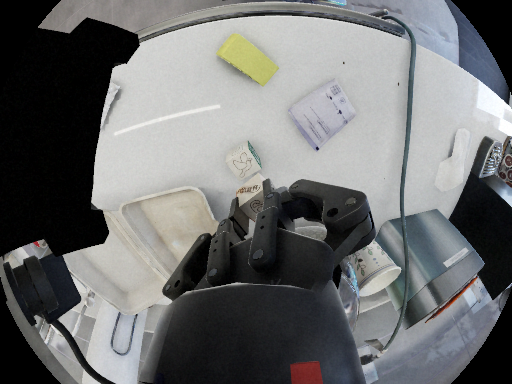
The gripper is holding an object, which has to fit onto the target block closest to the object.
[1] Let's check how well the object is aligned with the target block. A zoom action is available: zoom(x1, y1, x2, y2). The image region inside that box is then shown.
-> zoom(190, 130, 290, 230)
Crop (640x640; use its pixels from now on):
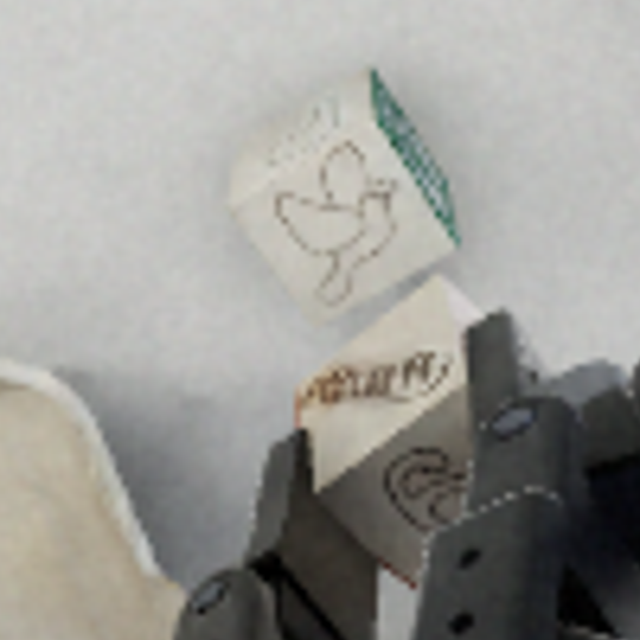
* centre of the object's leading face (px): (422, 383)
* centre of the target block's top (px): (344, 227)
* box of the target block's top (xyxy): [222, 115, 464, 331]
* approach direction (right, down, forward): [-0.08, -0.55, 0.83]
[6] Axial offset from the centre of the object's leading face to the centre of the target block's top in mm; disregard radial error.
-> Hard to tell from this far: roughly 23 to 46 mm. A closer look would help.
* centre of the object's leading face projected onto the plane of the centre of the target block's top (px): (409, 298)
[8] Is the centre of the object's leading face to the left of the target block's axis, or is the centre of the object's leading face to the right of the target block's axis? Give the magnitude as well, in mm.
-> 10.1 mm right
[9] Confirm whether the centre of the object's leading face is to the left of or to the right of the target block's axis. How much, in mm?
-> 10.1 mm right
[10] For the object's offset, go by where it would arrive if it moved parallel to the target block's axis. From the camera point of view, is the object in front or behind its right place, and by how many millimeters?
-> Behind, 15.6 mm
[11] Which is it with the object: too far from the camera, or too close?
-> Too far from the camera, 15.6 mm.
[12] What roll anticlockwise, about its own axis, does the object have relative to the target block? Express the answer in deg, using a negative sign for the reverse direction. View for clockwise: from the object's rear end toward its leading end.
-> 10
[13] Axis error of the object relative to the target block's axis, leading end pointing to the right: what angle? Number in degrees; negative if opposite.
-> -2
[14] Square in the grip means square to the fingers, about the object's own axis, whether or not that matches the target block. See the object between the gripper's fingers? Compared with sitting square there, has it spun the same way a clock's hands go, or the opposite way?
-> It has spun the opposite way to a clock's hands, by 8°.
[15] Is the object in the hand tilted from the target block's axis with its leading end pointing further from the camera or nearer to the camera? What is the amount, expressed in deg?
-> 3° nearer
